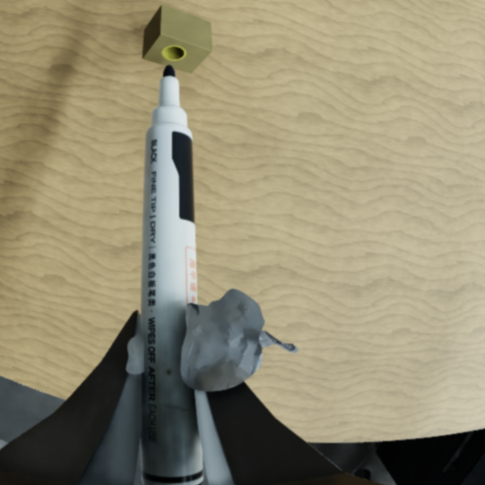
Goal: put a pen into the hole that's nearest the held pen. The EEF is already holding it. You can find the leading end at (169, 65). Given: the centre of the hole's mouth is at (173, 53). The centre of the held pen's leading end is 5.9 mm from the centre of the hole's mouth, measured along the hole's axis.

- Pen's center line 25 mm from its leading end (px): (168, 126)
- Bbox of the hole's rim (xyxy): [163, 46, 184, 59]
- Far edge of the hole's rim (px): (173, 59)
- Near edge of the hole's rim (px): (174, 46)
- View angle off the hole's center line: 51°
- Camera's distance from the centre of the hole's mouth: 14.4 cm
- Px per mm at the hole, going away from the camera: 1.7
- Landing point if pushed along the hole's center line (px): (169, 52)

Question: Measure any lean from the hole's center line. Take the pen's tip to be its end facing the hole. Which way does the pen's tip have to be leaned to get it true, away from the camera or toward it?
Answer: Toward

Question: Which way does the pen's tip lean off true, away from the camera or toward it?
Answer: Away

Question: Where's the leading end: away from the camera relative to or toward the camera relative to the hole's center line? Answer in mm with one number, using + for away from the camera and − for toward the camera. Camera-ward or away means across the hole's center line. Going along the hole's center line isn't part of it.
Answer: 0

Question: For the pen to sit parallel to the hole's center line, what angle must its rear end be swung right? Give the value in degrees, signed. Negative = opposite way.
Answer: 0

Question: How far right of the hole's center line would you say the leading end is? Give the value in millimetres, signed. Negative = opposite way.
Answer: -2

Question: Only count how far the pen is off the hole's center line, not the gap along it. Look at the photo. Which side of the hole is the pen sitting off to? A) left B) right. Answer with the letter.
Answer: A
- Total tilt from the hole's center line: 3°
